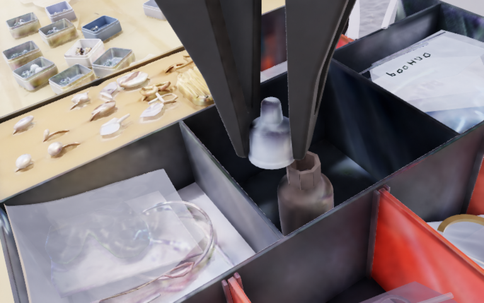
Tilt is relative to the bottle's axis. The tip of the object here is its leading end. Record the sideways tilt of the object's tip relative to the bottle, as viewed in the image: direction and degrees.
Left, 4°
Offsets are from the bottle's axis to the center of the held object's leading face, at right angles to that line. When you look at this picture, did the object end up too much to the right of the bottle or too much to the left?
left
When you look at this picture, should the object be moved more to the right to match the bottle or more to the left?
right
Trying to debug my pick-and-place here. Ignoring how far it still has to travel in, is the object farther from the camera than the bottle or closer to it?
Closer
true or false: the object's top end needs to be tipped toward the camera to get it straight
true
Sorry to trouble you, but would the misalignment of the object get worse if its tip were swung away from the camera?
No
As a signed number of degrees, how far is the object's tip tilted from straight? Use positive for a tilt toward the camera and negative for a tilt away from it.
+11°
